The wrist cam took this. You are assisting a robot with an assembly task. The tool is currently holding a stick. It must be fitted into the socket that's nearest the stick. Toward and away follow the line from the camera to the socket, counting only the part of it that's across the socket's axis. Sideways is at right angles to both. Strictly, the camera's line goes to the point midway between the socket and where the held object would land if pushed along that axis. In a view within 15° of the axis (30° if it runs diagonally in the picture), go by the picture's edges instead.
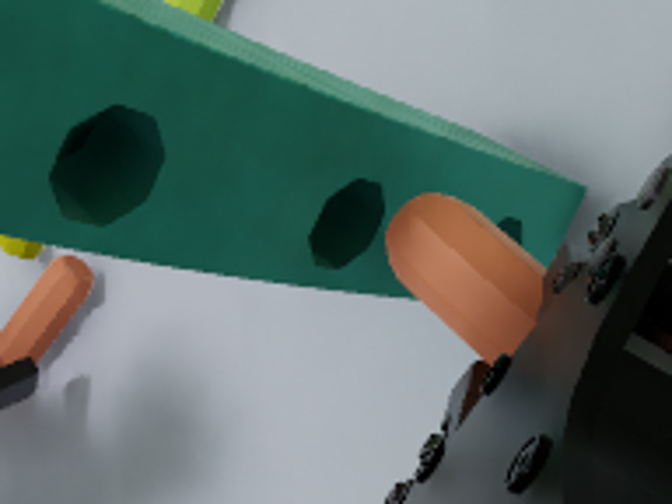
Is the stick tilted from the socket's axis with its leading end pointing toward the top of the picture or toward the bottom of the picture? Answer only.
up
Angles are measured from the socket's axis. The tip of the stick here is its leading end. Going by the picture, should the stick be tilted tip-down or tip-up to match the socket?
tip-down
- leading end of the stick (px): (411, 220)
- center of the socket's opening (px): (348, 224)
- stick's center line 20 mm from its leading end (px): (482, 284)
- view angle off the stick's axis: 62.2 degrees
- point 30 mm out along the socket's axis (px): (462, 297)
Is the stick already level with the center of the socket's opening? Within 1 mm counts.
no
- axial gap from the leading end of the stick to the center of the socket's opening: 11.1 mm
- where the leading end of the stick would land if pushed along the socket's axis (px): (371, 195)
